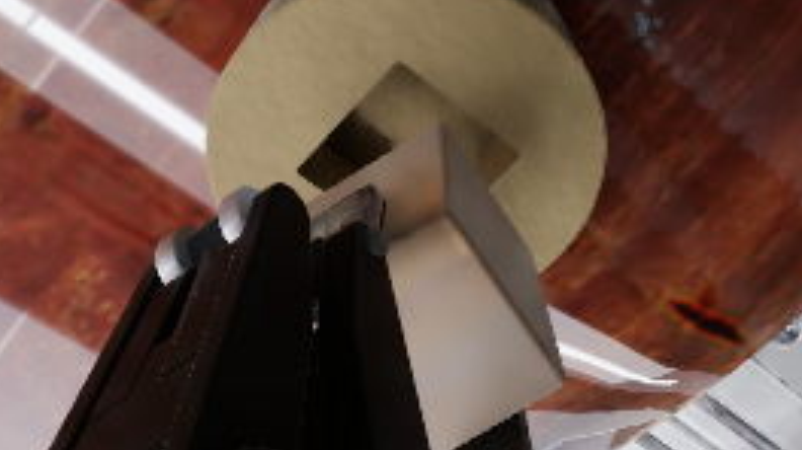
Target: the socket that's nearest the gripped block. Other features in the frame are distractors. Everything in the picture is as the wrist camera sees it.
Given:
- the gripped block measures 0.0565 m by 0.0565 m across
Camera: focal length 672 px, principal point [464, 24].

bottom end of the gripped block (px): [415, 232]
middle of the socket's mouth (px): [408, 163]
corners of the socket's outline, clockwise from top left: [398, 59], [522, 155], [418, 255], [294, 171]
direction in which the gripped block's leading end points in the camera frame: [-0.06, -0.22, 0.97]
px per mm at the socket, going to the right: 2.8
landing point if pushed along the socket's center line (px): [416, 184]
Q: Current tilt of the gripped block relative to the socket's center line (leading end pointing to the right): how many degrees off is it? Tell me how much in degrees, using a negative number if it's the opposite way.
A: 0
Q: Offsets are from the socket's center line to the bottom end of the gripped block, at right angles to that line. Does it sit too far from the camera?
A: Yes.
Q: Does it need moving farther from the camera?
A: No.
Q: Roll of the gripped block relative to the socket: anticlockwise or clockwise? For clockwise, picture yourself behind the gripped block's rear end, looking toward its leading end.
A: clockwise
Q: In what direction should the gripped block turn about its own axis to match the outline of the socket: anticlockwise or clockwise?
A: anticlockwise
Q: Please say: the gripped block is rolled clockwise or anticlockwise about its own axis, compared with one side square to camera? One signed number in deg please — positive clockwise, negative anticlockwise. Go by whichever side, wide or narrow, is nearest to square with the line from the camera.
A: -34
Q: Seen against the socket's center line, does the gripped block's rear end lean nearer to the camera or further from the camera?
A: nearer
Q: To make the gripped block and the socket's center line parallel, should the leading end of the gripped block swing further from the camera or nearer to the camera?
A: nearer
